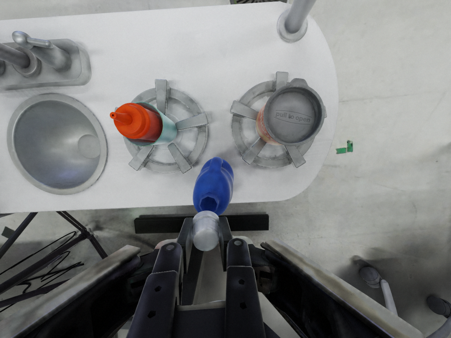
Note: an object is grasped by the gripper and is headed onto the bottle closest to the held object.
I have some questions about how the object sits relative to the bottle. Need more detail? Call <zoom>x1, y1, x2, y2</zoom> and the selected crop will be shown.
<zoom>150, 180, 250, 280</zoom>
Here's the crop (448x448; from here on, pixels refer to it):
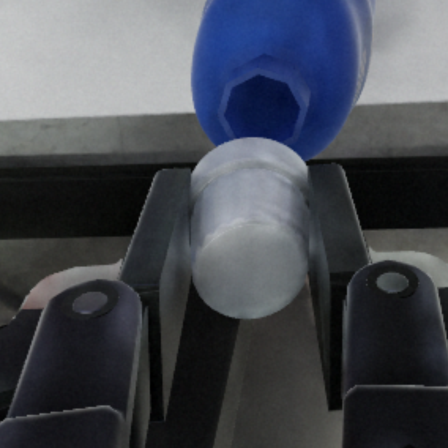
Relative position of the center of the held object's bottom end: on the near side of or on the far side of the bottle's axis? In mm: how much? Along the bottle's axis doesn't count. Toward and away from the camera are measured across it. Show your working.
Leading end at (250, 194), bottle at (262, 112)
Gap along the axis ≈ 15.8 mm
Pushed straight on, it lands at (260, 160)
Its miss has a component of 46.2 px to the far side
Scale that way ≈ 4.42 px/mm
Offset = 46.2 / 4.42 = 10.5 mm
So: Far side, 10.5 mm
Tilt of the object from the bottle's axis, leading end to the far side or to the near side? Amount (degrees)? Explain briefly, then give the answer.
Leading end at (250, 194)
20 mm back along its center line: (250, 257)
If it were straight, that would be at (234, 249)
The difference has a component of 4.0 px to the far side
At about 5.56 px/mm, that's 4.0 / 5.56 = 0.7 mm
Its back end leans asin(0.7 / 20) = 2° that way, so its leading end points to the near side
So: Near side, 2°
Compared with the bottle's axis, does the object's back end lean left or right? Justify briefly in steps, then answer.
Leading end at (250, 194)
20 mm back along its center line: (250, 257)
If it were straight, that would be at (234, 249)
The difference has a component of 17.0 px right
At about 5.95 px/mm, that's 17.0 / 5.95 = 2.9 mm
Its back end leans asin(2.9 / 20) = 8° that way, so its leading end points left
So: Right
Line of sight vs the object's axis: 31°
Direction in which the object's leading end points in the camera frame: [-0.11, -0.21, 0.97]
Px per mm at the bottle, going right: 4.7
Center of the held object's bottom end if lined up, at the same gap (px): (253, 141)
